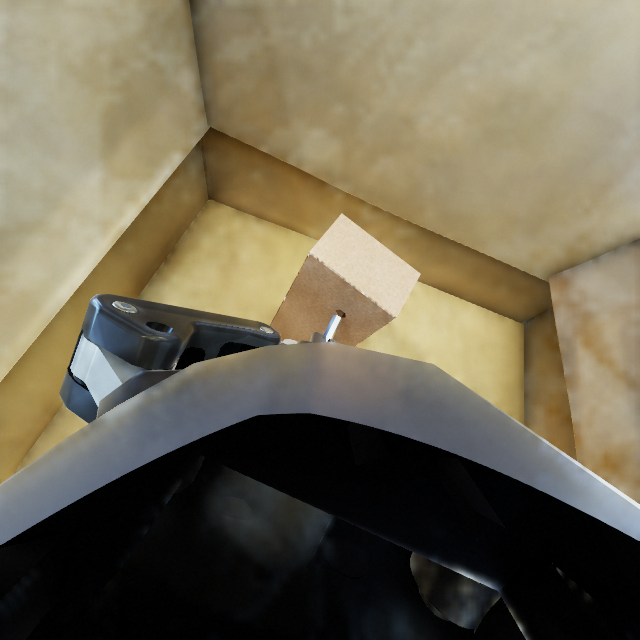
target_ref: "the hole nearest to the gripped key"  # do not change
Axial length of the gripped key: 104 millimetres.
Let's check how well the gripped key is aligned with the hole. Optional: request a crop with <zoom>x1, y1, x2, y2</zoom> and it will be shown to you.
<zoom>280, 270, 380, 370</zoom>
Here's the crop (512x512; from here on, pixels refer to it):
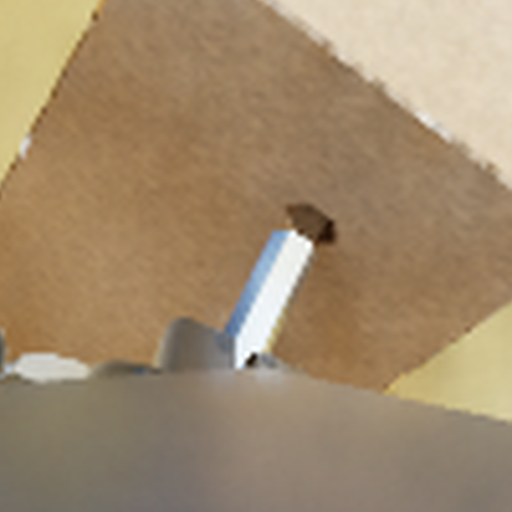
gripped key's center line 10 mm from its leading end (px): [256, 321]
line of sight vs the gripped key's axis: 68 deg
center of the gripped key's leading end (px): [295, 241]
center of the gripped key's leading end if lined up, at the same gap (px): [293, 249]
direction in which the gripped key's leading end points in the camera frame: [0.43, -0.84, 0.35]
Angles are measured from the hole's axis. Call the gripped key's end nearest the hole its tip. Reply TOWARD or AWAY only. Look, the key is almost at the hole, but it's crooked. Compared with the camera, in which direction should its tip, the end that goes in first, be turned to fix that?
AWAY
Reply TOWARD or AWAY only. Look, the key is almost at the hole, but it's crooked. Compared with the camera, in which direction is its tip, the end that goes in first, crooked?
TOWARD
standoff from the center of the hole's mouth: 3.9 mm
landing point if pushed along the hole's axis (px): [312, 215]
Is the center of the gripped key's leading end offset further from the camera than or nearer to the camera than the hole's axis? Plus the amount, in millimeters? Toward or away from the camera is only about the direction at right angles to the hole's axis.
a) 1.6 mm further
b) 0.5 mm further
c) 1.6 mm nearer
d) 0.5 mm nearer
c
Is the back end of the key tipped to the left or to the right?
right
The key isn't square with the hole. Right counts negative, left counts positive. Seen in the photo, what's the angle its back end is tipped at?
-7°
